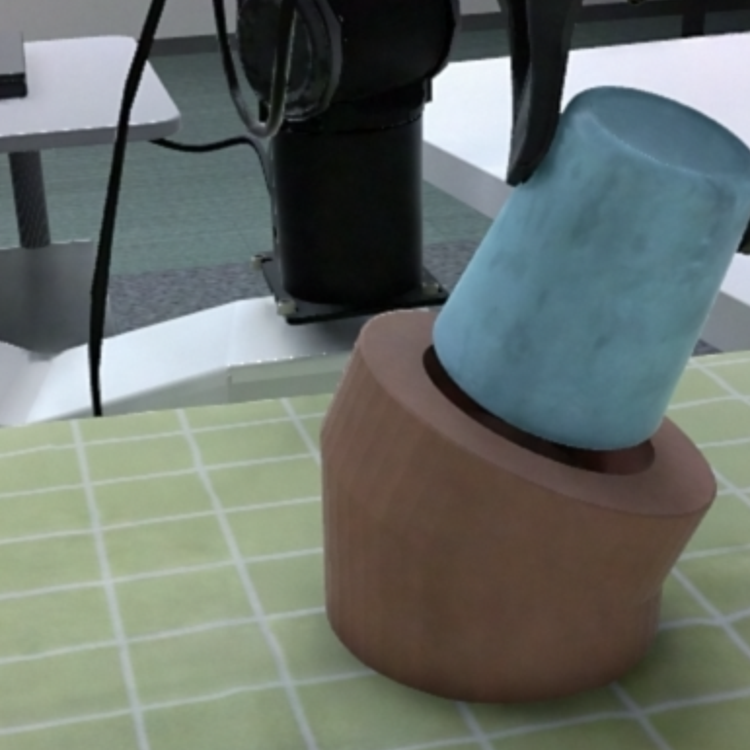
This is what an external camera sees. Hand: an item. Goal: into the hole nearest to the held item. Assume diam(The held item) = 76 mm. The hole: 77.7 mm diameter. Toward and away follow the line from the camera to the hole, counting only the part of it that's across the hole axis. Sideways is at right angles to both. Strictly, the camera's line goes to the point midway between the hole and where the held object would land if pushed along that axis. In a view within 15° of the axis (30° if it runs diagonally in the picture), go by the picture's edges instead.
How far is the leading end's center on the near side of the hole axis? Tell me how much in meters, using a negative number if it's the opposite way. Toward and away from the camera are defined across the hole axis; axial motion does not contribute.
-0.0084

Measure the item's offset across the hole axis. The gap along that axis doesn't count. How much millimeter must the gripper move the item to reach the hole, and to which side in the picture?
2.4 mm to the right

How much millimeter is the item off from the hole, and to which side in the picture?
2.4 mm to the left

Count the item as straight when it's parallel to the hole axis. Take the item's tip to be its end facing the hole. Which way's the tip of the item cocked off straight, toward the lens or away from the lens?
Away

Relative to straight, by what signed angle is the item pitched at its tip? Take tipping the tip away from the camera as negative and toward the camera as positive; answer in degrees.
-12°
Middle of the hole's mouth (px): [538, 403]
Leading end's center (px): [547, 370]
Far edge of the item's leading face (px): [574, 318]
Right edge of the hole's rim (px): [655, 460]
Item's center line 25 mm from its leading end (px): [581, 304]
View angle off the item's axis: 60°
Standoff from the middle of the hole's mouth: 0.0081 m
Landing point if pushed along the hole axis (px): [536, 392]
